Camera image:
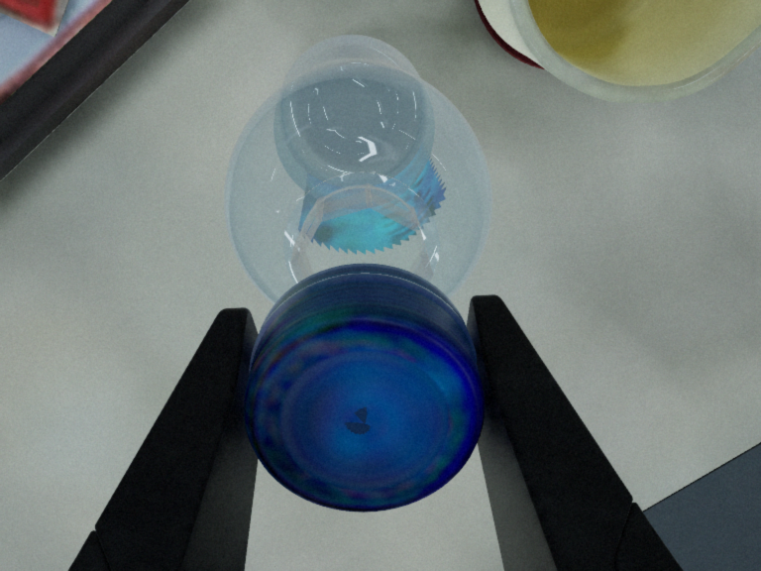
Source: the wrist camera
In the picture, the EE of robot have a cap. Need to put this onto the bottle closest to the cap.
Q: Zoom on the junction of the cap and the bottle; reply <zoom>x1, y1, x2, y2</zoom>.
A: <zoom>250, 80, 690, 520</zoom>
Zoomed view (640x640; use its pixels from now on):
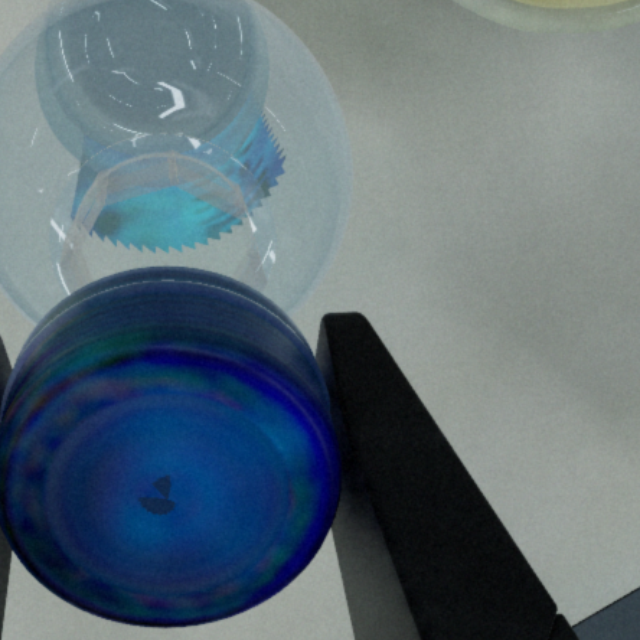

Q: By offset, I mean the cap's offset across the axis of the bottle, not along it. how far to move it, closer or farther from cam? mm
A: closer, 2 mm

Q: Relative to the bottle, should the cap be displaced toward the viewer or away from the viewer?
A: Toward the viewer

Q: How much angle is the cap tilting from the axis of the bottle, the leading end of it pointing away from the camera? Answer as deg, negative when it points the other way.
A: 0

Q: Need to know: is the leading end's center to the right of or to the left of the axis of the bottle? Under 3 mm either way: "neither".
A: neither

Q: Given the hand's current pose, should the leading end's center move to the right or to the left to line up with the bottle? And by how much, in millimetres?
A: right, 1 mm

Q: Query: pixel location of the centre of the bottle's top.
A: [164, 274]

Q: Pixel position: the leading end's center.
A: [166, 408]

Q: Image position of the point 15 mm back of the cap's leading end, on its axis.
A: [167, 495]

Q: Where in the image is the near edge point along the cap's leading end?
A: [158, 263]

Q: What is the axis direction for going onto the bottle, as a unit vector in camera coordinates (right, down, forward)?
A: [-0.05, -0.41, 0.91]

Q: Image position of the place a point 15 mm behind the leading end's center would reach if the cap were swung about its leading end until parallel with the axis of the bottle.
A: [170, 494]

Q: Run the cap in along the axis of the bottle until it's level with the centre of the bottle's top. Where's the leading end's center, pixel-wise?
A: [160, 287]
